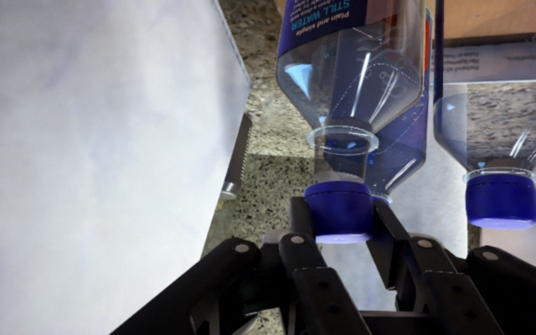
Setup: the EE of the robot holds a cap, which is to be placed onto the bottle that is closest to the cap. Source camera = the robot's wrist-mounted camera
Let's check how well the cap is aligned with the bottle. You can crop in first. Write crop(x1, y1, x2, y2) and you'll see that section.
crop(290, 150, 390, 250)
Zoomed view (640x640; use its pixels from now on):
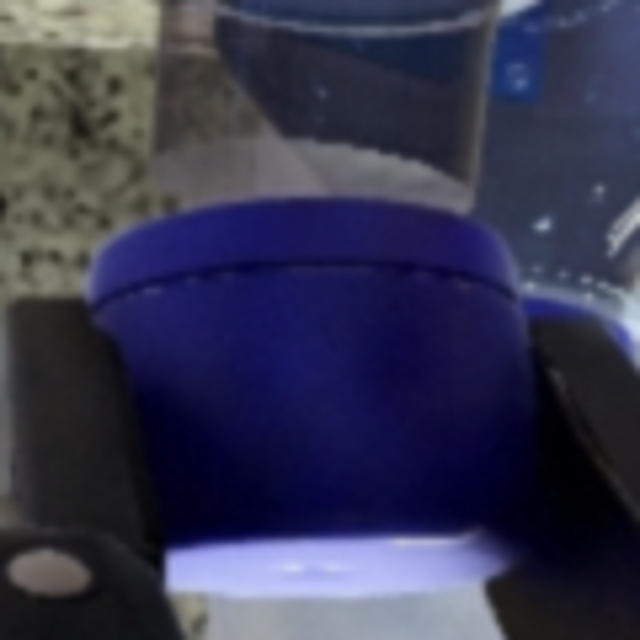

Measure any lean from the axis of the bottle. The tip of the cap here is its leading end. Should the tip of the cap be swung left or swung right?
It should be swung right.

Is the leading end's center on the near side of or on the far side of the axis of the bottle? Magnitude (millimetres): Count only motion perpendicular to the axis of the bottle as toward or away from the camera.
1.5 mm to the near side

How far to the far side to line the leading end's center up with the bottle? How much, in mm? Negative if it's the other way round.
1.5
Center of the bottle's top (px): (308, 189)
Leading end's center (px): (296, 256)
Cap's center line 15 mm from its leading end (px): (306, 469)
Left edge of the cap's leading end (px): (86, 261)
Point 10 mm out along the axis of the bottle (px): (294, 326)
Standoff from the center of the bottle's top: 5.3 mm
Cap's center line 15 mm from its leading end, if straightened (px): (275, 468)
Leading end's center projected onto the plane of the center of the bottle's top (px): (303, 183)
